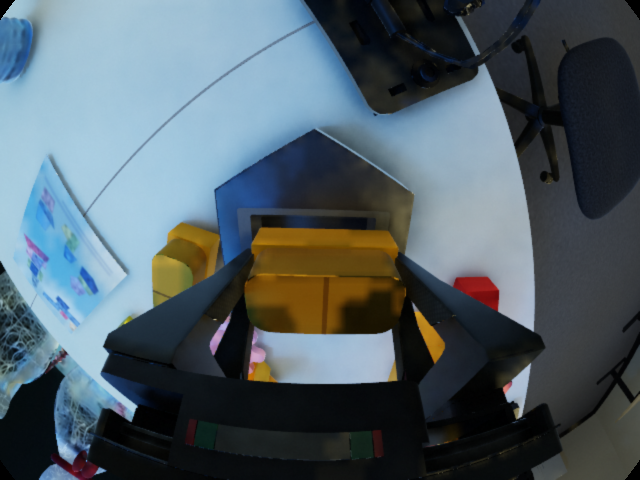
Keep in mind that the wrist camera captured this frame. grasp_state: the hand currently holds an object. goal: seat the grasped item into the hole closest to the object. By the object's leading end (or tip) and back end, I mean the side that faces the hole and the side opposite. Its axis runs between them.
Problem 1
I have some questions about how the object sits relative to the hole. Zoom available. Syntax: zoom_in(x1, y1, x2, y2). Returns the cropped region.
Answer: zoom_in(190, 100, 470, 380)
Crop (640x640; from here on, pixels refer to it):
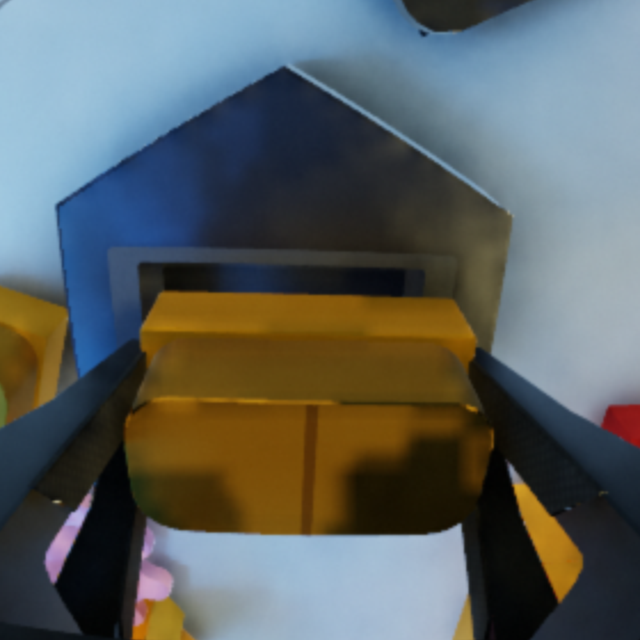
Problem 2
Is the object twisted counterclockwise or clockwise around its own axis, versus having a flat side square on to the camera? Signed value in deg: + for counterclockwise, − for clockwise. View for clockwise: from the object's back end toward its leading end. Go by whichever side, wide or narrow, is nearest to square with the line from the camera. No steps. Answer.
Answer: -3
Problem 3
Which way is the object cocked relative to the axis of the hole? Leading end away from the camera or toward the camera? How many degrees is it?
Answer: 1 degree away
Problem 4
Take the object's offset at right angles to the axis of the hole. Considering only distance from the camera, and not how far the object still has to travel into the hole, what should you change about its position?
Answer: Move it closer to the camera
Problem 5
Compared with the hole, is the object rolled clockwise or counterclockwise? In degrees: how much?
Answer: 0 degrees
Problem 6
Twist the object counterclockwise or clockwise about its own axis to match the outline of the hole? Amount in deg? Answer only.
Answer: 0 degrees
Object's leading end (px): (305, 359)
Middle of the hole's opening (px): (279, 331)
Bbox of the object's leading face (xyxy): [158, 290, 455, 420]
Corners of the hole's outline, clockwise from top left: (137, 261), (425, 269), (410, 394), (148, 386)
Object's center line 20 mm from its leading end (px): (307, 410)
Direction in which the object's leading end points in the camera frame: [0.00, -0.42, 0.91]
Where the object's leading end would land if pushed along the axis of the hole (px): (305, 343)
